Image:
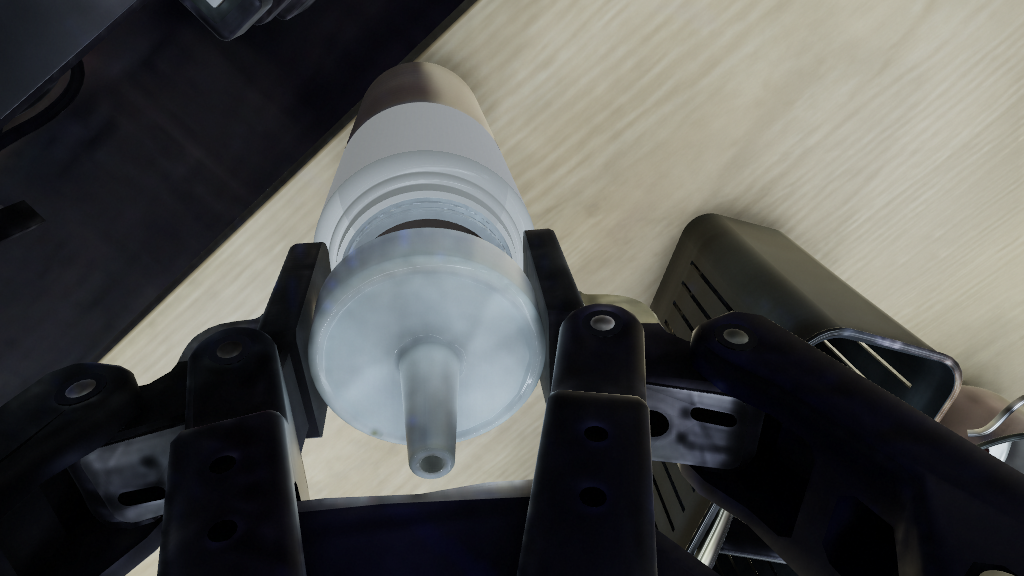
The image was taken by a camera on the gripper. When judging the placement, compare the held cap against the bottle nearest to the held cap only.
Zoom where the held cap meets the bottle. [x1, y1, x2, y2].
[140, 110, 590, 560]
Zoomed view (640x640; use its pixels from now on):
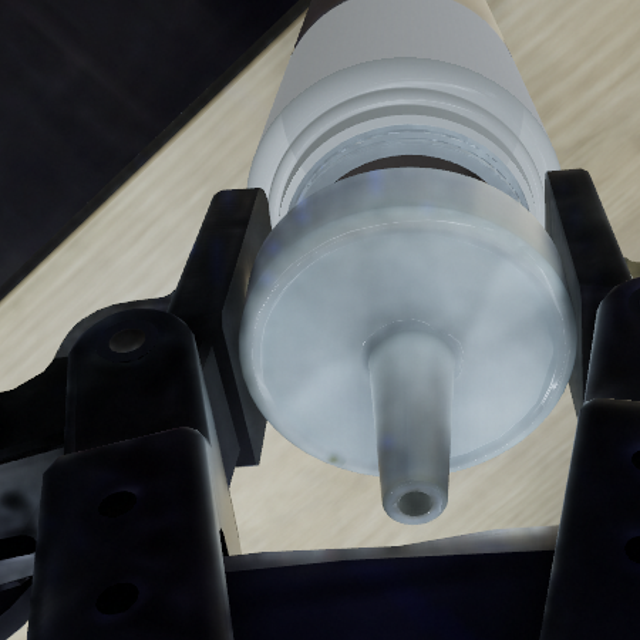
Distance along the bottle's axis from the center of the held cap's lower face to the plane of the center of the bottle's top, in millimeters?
14.2 mm
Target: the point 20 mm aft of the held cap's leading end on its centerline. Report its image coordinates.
(413, 411)
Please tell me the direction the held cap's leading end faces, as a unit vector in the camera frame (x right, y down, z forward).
[-0.12, -0.52, 0.85]
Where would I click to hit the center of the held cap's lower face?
(410, 307)
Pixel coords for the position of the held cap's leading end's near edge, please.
(404, 164)
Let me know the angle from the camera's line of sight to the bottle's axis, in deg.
26 deg
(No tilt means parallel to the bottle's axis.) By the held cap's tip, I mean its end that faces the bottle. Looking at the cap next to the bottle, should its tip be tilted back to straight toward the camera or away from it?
Its tip should be tilted back away from the camera.
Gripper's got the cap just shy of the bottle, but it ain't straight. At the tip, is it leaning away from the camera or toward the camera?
Toward
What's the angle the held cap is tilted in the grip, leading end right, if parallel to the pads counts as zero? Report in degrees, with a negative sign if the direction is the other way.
0
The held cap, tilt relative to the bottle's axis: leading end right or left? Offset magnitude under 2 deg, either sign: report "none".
none
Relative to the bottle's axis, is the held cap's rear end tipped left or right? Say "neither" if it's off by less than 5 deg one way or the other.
neither
